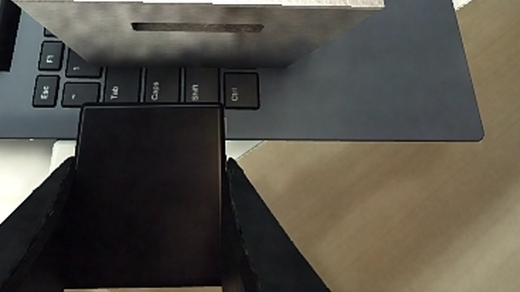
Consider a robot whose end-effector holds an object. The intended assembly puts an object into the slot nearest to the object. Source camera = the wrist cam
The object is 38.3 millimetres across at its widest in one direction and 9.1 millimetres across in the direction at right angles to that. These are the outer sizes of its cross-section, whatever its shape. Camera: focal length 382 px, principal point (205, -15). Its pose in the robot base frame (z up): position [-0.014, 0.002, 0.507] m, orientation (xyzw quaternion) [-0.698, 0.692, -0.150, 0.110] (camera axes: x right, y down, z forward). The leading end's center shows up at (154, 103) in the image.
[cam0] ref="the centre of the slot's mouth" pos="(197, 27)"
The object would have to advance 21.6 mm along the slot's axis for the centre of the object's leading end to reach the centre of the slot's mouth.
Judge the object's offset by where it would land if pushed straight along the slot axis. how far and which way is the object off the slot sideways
12 mm left

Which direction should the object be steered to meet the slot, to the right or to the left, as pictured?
It should be steered to the right.

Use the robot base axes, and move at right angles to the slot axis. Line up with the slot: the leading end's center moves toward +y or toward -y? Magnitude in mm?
-y, 12 mm

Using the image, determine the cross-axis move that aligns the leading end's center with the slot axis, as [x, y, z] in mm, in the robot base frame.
[0.0, -11.9, -0.7]

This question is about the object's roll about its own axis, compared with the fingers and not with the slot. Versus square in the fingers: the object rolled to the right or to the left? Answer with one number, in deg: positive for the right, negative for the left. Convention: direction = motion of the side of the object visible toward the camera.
-1

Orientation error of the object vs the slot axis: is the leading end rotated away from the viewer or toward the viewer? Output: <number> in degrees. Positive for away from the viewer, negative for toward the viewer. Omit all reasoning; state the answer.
3

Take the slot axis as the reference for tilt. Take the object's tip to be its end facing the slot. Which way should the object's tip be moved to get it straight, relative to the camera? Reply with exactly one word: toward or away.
toward

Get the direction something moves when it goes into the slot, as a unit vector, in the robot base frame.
[1.00, 0.00, 0.00]

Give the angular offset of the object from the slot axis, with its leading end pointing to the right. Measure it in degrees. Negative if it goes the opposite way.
0

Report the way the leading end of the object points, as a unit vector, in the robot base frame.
[1.00, 0.00, -0.05]
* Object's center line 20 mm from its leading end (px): (150, 185)
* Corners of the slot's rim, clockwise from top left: (129, 22), (266, 24), (259, 32), (133, 30)
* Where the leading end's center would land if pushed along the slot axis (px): (157, 26)
